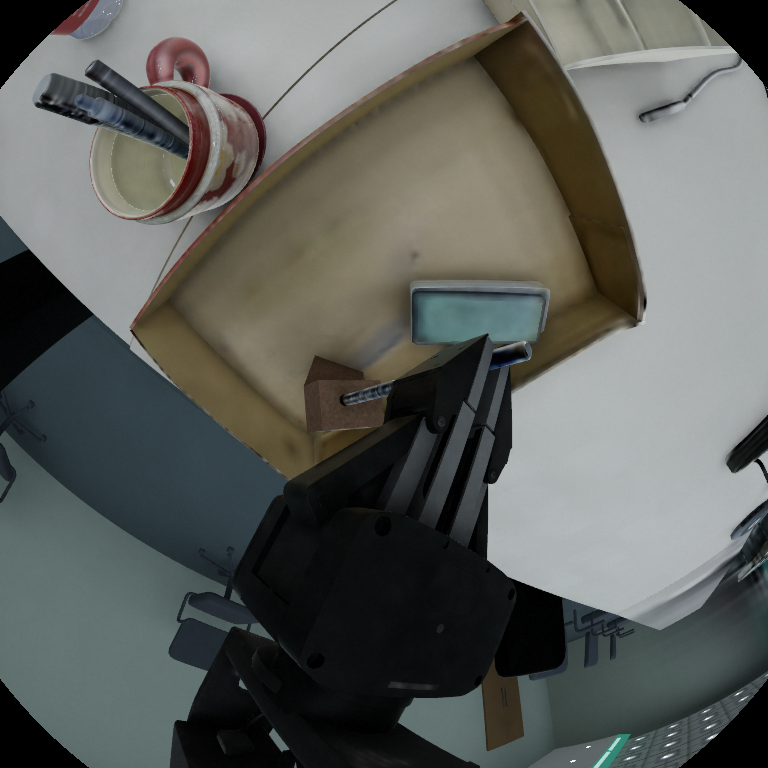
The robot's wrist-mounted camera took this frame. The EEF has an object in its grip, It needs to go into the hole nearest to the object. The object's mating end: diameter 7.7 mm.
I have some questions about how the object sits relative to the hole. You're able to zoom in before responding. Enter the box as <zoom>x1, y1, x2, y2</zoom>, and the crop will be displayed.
<zoom>280, 340, 380, 440</zoom>
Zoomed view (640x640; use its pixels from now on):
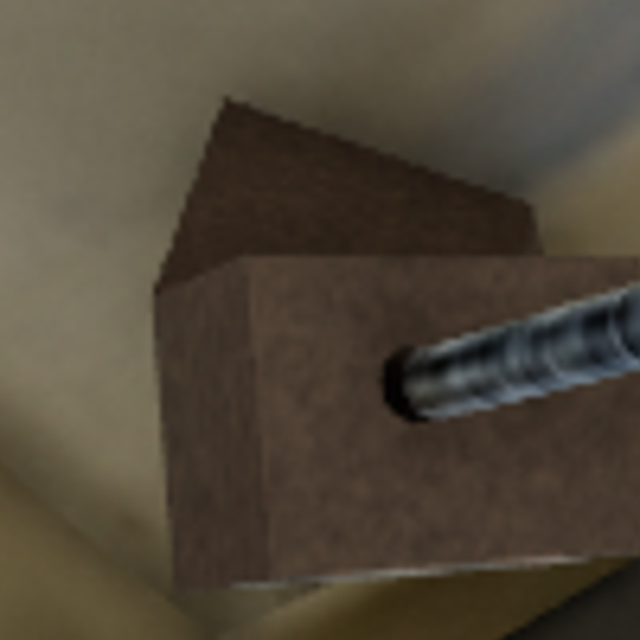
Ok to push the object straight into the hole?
Not yet. Swing the object's tail end 4 degrees nearer to the camera, pivoting on its leading end. Shift the object 1.7 mm further from the camera. Then push it straight in.
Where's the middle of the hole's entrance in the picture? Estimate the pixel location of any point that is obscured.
(415, 384)
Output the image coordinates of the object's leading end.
(428, 384)
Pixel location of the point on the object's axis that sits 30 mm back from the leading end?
(594, 338)
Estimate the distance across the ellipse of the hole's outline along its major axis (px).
79 px
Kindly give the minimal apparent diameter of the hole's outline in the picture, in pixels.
68 px
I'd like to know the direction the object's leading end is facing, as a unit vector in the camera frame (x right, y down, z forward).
[-0.62, 0.19, 0.76]
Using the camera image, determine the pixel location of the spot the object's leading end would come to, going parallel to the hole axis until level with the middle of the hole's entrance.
(403, 391)
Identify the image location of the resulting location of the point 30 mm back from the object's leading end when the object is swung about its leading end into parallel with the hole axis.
(578, 342)
